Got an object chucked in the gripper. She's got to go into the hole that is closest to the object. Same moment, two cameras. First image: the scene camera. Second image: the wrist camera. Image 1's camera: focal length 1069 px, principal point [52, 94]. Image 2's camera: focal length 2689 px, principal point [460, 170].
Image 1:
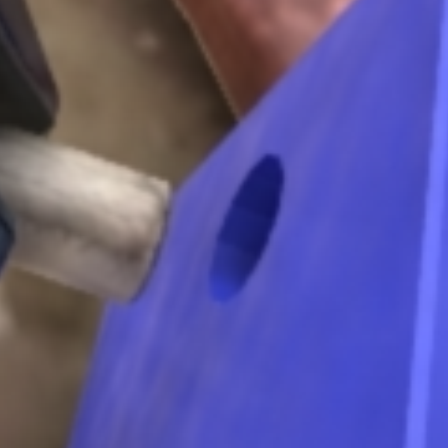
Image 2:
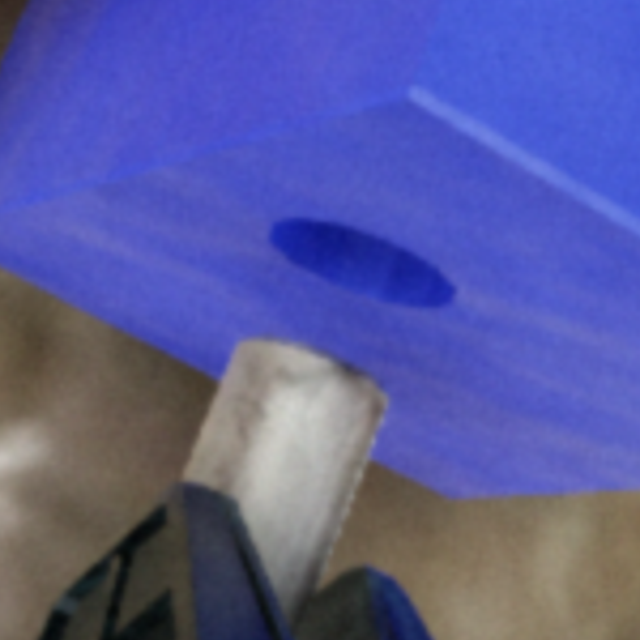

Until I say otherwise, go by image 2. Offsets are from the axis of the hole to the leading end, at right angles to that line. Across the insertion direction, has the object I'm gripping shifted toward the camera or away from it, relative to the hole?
It has shifted away from the camera.
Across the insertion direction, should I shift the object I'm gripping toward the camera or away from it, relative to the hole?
I should shift it toward the camera.
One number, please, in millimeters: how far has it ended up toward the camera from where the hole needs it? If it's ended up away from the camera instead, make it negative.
-4.9 mm
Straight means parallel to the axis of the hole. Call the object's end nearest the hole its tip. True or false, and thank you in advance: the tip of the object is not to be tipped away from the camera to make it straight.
False
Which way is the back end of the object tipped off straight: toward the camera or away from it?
The back end is tipped away from the camera.
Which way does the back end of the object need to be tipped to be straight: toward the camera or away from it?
The back end needs to be tipped toward the camera.
